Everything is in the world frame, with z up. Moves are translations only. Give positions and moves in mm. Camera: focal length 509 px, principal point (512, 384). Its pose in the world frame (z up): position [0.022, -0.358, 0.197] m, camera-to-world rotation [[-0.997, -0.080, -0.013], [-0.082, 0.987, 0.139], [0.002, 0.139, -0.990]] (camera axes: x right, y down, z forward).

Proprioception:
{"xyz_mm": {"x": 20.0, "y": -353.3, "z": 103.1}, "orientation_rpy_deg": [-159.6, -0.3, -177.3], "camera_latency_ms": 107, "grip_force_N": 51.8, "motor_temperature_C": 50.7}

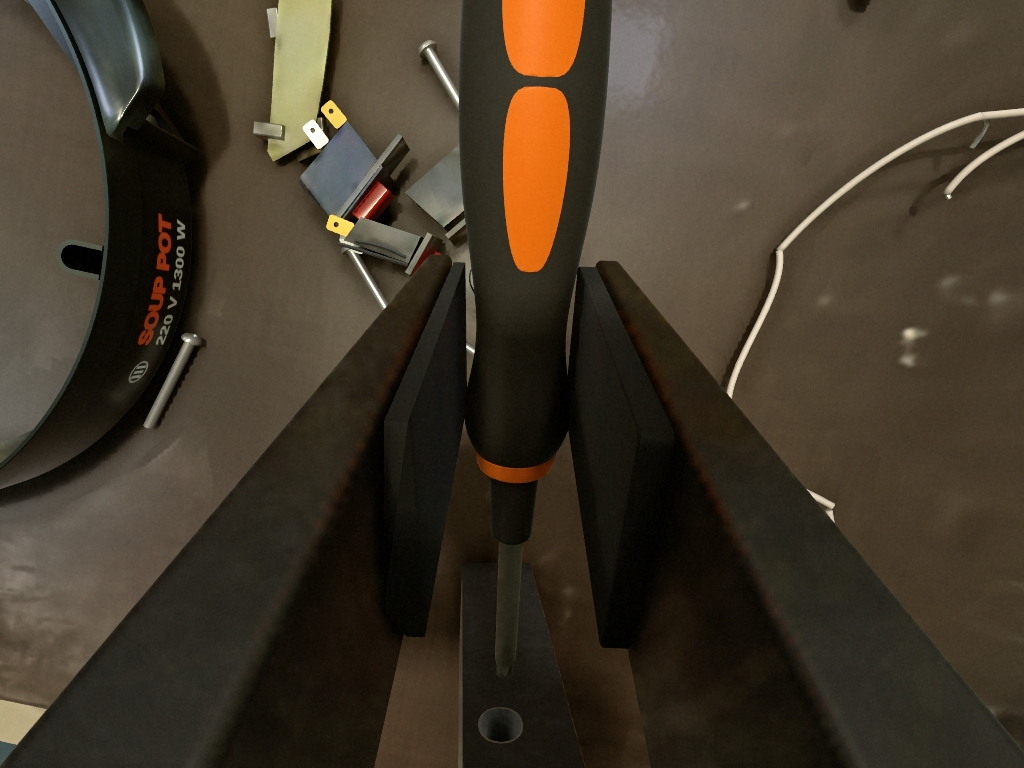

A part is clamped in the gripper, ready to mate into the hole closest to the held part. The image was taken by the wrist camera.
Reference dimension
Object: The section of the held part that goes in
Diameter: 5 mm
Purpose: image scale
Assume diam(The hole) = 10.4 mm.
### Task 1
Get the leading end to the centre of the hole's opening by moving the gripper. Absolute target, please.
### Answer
{"x": 20.0, "y": -341.0, "z": 102.9}
